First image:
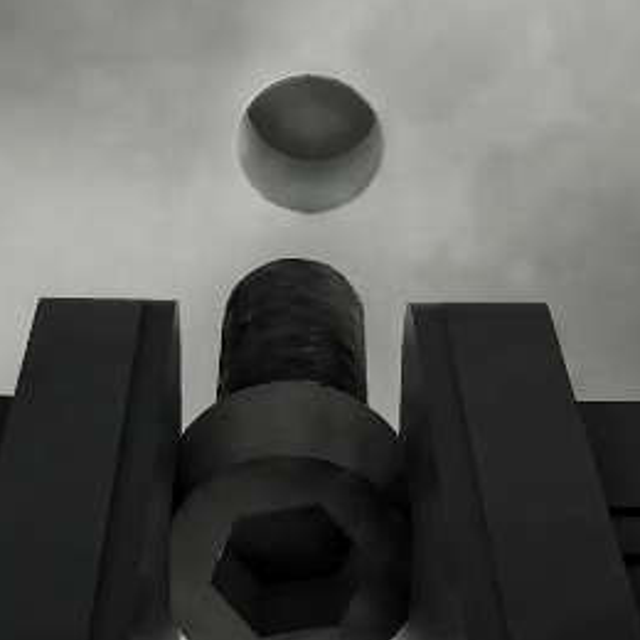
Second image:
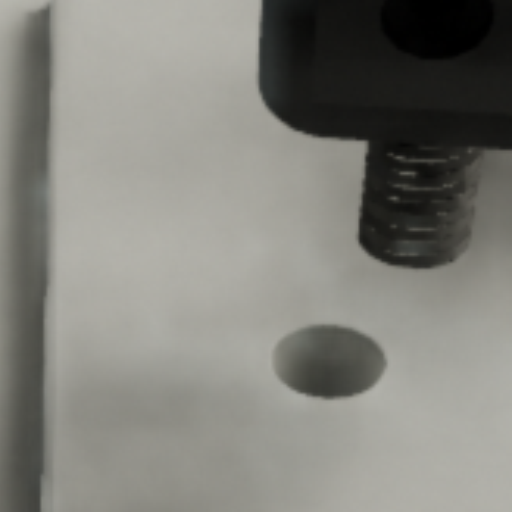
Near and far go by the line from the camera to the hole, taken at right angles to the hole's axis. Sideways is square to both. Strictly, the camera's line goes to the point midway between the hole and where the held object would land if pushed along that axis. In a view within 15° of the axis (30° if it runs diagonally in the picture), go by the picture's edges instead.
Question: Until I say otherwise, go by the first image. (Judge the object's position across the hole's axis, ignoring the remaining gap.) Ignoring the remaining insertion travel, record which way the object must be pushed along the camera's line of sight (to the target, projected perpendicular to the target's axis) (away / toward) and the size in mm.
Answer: Toward, 5.7 mm
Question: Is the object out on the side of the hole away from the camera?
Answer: Yes
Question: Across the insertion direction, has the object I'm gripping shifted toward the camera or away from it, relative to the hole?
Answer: It has shifted away from the camera.
